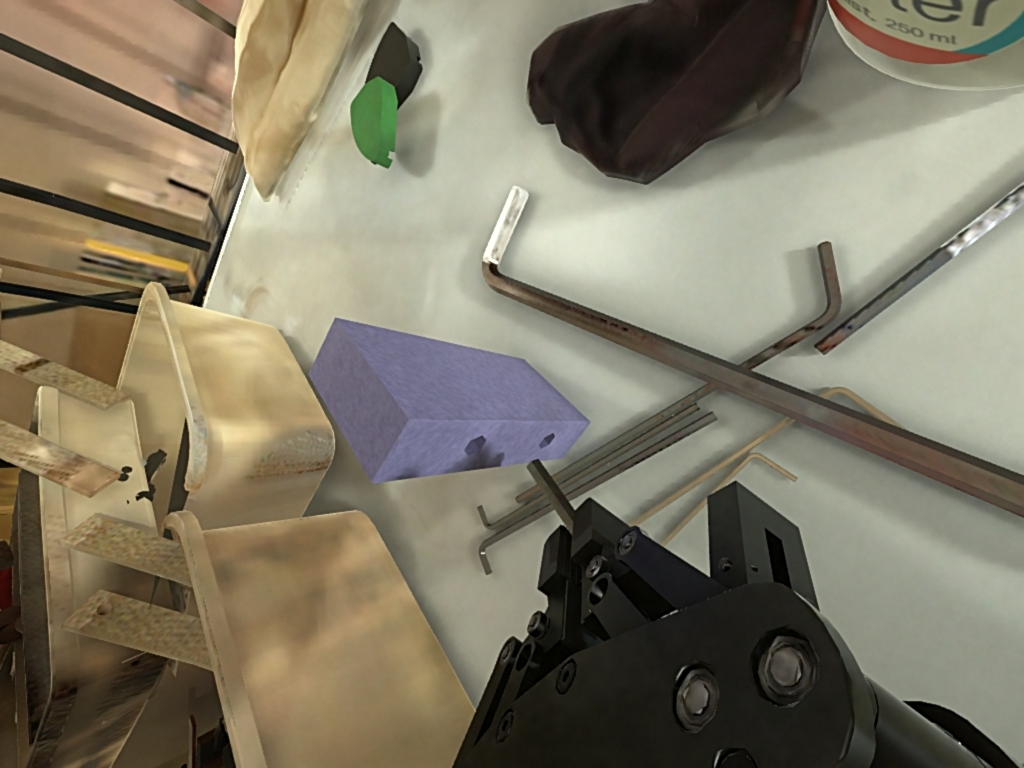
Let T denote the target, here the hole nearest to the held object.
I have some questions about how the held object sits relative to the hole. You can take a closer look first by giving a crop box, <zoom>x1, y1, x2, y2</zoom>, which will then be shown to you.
<zoom>450, 410, 620, 580</zoom>
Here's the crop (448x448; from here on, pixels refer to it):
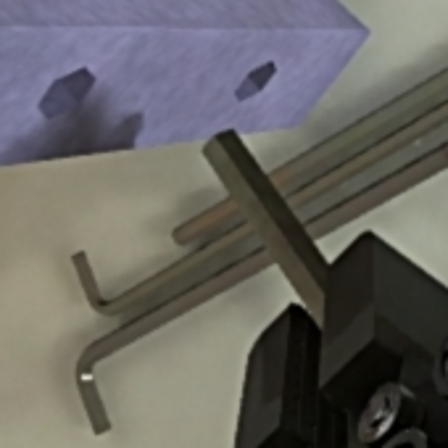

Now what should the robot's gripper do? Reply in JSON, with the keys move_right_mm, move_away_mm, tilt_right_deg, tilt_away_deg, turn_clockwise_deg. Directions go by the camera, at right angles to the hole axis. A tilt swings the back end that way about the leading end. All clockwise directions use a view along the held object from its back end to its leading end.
{"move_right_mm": -9.6, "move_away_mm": -7.5, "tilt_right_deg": 6, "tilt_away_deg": 4, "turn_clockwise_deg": 0}
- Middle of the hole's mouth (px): (66, 93)
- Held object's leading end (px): (218, 141)
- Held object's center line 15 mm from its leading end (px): (292, 248)
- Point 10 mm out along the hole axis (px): (118, 156)
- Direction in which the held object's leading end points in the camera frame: [-0.50, -0.65, 0.57]
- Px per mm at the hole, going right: 8.9
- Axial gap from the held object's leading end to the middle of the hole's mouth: 13.5 mm
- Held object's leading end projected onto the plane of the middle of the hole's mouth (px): (147, 61)
